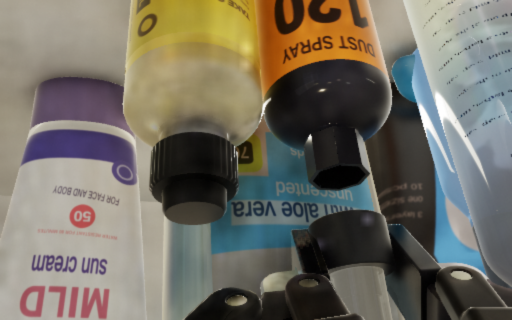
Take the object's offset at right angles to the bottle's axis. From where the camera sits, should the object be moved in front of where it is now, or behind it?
in front
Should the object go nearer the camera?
Yes
